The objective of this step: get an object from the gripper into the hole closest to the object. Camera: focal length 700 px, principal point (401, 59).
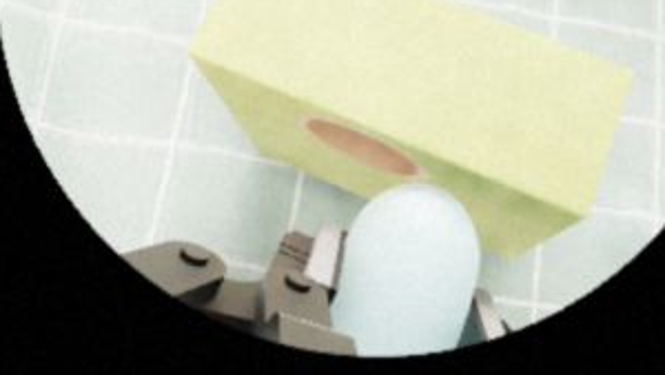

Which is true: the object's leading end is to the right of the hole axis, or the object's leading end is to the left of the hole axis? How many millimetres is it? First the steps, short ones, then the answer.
Leading end at (435, 188), hole at (362, 148)
Gap along the axis ≈ 4.1 mm
Pushed straight in, it lands at (442, 172)
Its miss has a component of 82.9 px to the right
Scale that way ≈ 4.01 px/mm
Offset = 82.9 / 4.01 = 20.7 mm
Final answer: Right, 20.7 mm
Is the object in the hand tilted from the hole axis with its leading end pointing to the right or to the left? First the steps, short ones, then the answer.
Leading end at (435, 188)
30 mm back along its center line: (392, 313)
If it were straight, that would be at (386, 311)
The difference has a component of 5.7 px to the right
At about 4.5 px/mm, that's 5.7 / 4.5 = 1.3 mm
Its tail end leans asin(1.3 / 30) = 2° that way, so its leading end points to the left
Final answer: Left
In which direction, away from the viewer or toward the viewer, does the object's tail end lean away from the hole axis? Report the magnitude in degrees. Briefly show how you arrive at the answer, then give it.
If it were straight, the object would be seen about 79° from end-on
It's seen about 75° from end-on
Its tail end leans 79 - 75 = 4° toward the viewer, so its leading end points away from the viewer
Final answer: Toward, 4 degrees
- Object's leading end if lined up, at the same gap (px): (355, 162)
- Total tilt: 4 degrees
